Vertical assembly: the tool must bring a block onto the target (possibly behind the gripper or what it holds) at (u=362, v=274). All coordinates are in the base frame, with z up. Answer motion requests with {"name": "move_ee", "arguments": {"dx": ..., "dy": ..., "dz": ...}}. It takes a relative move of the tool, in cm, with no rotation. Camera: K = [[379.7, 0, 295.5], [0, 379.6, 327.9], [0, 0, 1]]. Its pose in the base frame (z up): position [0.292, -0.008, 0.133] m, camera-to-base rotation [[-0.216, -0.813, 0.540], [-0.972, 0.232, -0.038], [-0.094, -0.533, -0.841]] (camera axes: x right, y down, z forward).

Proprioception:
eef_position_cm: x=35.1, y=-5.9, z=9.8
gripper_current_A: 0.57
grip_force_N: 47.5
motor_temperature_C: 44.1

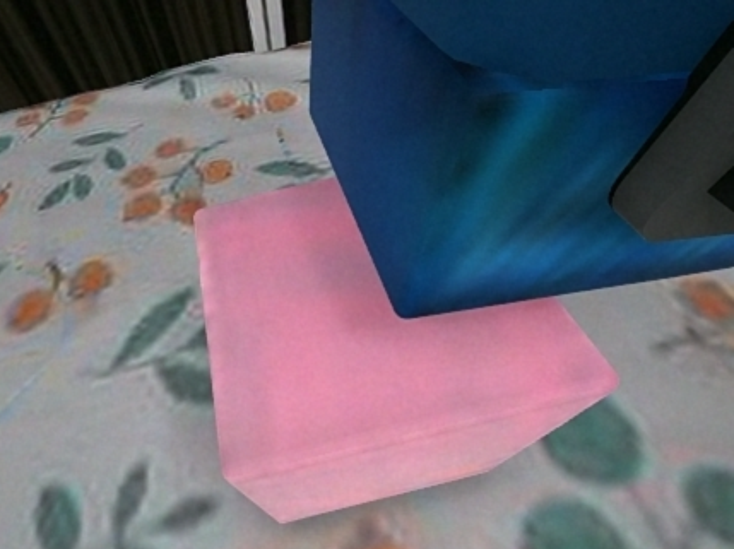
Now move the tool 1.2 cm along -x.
{"name": "move_ee", "arguments": {"dx": -1.2, "dy": 0.0, "dz": 0.0}}
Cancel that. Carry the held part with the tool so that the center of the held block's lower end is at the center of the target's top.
{"name": "move_ee", "arguments": {"dx": -0.8, "dy": 2.9, "dz": -1.1}}
